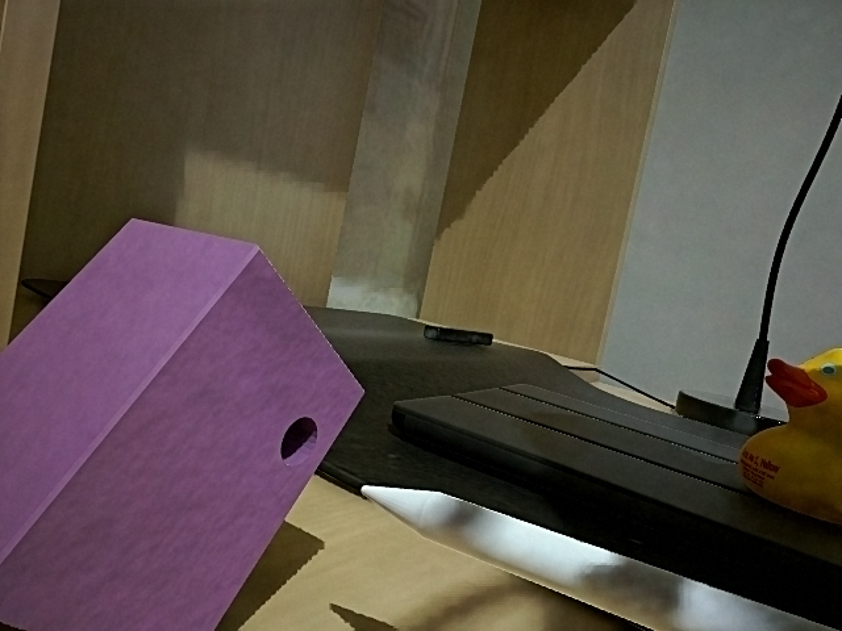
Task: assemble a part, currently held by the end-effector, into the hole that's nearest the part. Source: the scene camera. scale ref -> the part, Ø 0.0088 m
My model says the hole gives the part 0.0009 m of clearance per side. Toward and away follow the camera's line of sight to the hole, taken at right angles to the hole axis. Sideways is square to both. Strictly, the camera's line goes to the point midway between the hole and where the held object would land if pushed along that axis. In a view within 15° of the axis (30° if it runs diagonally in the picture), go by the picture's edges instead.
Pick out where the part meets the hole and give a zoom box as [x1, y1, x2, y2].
[210, 331, 510, 631]
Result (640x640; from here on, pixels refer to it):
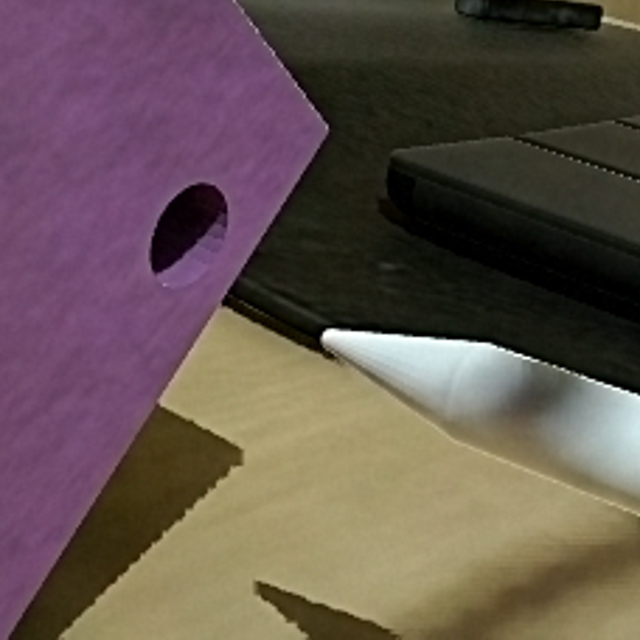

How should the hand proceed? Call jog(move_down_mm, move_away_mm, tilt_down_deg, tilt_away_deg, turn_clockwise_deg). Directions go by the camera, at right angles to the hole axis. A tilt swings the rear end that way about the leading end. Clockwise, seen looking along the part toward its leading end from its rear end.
jog(-3.6, -5.6, 3, 1, 0)

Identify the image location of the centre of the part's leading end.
x=324, y=337

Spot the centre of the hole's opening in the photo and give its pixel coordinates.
x=190, y=235

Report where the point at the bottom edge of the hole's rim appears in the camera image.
x=166, y=286

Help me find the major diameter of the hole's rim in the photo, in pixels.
111 px

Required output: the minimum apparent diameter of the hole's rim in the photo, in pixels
68 px

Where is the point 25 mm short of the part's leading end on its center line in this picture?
x=553, y=422

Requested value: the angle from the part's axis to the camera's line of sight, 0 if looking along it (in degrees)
56 degrees

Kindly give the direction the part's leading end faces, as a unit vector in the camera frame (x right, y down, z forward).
[-0.83, -0.14, 0.54]

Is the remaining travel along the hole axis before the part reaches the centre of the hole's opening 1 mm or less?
no

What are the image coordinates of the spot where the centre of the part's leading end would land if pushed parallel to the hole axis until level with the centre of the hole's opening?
x=206, y=283
